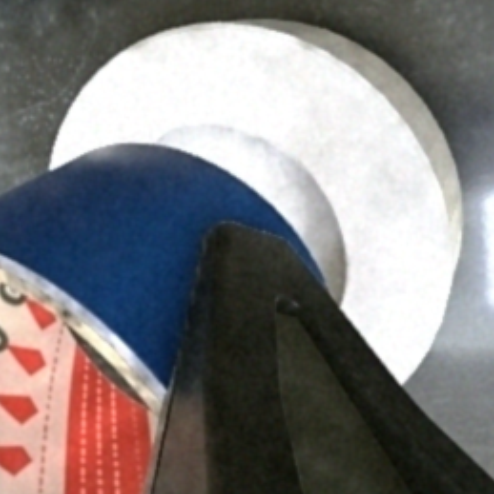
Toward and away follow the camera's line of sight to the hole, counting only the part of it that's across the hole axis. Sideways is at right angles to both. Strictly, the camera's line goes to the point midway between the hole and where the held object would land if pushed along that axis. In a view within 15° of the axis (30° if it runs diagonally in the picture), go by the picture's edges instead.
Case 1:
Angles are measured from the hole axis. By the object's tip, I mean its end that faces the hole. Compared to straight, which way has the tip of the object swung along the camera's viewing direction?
Toward the camera
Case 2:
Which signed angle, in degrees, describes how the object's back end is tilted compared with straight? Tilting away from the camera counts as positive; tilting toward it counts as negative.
+4°
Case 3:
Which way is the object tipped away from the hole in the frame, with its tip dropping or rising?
rising
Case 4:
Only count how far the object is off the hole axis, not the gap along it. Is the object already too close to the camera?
Yes
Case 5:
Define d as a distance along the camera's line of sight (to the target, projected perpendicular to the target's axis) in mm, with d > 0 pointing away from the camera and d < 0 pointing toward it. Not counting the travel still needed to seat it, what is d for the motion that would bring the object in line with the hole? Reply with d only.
10
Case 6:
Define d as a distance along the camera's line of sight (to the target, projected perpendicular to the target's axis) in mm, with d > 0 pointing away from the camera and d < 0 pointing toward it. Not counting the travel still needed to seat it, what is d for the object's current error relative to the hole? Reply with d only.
-10
